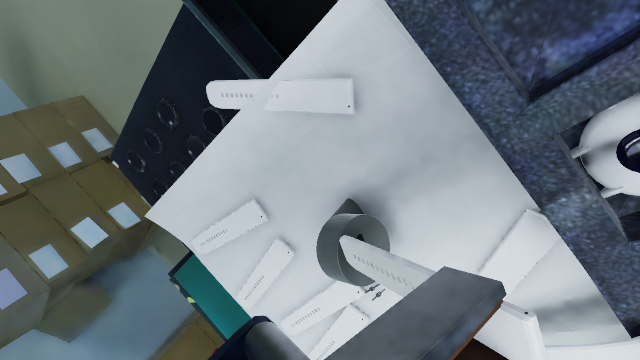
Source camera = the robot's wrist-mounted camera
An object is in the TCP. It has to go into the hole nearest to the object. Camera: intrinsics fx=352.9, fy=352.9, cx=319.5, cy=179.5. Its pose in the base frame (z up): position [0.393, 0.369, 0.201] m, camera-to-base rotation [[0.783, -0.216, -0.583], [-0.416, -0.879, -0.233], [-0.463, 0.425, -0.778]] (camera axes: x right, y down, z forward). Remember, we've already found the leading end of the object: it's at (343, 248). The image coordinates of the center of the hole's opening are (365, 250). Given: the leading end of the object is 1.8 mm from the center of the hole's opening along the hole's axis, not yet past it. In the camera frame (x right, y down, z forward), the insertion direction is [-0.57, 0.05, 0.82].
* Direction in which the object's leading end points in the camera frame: [-0.38, -0.05, 0.92]
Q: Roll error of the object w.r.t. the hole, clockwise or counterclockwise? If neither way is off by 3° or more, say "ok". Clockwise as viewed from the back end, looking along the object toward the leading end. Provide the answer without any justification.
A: Clockwise
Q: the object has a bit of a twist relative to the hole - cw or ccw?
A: cw
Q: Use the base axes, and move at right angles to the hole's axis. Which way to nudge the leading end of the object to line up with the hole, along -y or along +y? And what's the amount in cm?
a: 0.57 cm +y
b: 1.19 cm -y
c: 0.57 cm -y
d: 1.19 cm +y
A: b
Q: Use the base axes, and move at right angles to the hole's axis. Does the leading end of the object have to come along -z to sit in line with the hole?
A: Yes
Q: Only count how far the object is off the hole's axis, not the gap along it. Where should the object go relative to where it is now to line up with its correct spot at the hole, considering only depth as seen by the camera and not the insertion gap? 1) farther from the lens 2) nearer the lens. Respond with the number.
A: 1
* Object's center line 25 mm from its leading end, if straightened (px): (373, 253)
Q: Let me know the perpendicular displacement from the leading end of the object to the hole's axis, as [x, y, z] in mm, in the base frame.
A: [5.1, -11.9, -13.8]
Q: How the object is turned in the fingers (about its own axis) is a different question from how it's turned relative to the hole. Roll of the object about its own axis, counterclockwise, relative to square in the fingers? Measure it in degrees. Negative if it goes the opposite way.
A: -5
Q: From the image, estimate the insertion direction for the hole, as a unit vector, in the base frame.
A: [-0.94, 0.00, -0.35]
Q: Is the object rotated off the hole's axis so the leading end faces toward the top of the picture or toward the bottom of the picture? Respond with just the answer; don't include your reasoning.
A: Up
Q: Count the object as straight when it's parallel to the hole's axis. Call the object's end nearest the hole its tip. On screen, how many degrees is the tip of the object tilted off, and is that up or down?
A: 9°, up
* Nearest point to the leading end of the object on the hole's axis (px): (367, 250)
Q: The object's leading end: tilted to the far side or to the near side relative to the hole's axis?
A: Far side
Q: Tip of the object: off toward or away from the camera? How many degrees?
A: Away, 11°
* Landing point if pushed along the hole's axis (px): (341, 247)
